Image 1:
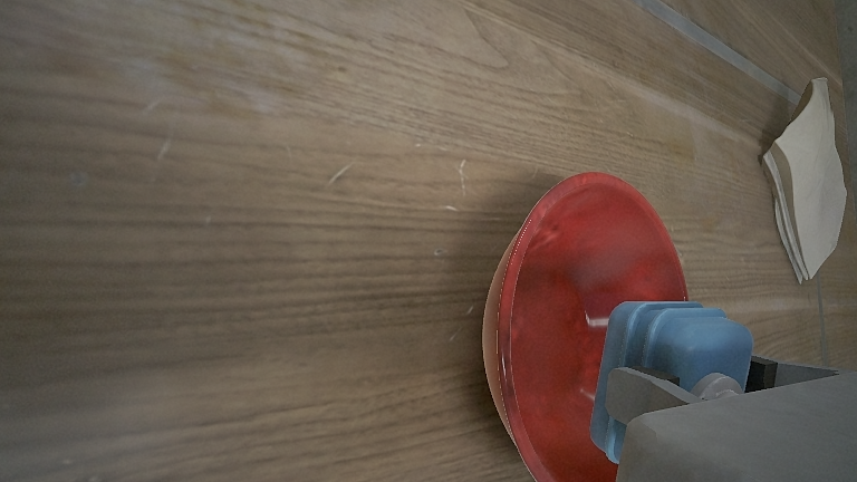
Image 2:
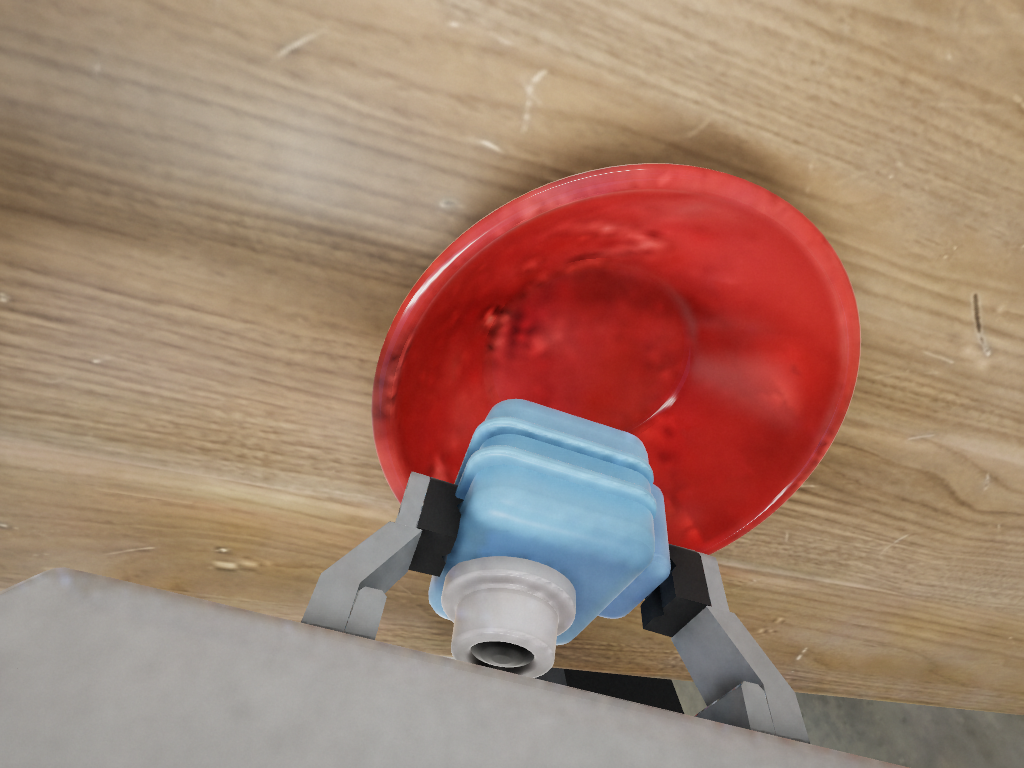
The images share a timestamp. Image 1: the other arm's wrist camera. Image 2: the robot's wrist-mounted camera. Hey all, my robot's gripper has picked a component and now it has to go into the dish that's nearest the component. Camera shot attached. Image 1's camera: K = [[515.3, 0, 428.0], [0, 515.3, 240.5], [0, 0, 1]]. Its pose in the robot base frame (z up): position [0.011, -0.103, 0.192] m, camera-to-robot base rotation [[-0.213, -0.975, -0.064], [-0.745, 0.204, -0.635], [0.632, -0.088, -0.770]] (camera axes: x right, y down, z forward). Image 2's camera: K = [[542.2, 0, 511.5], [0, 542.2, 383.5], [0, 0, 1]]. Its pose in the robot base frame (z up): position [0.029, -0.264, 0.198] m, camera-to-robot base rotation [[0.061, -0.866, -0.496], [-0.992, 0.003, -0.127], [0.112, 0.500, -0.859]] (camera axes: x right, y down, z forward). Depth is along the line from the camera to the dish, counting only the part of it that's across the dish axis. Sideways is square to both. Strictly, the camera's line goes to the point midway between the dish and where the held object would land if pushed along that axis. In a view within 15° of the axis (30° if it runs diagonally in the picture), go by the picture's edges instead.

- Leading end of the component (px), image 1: [630, 369]
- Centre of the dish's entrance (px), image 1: [617, 336]
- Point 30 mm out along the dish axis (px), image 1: [678, 340]
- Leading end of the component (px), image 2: [540, 475]
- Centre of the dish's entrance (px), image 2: [622, 423]
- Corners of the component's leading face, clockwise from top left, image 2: [501, 388], [650, 434], [568, 542], [450, 509]
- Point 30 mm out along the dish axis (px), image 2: [651, 481]
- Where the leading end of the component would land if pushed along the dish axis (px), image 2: [528, 429]
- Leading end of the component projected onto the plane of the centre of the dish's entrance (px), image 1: [581, 363]
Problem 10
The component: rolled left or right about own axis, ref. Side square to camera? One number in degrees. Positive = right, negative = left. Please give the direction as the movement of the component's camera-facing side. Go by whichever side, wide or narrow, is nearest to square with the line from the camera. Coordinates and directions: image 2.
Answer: 17
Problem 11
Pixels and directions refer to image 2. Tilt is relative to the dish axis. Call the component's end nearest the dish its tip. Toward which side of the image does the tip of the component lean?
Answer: Right
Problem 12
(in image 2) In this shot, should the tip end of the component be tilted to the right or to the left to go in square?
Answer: It should be tilted to the left.
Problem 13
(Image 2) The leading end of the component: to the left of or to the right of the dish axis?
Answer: Left
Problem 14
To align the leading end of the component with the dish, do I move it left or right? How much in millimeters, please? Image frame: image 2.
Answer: Right, 30 mm
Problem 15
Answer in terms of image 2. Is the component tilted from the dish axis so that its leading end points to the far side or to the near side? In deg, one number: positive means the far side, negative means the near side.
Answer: -7
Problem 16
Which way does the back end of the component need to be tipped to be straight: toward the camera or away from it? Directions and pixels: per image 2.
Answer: The back end needs to be tipped toward the camera.
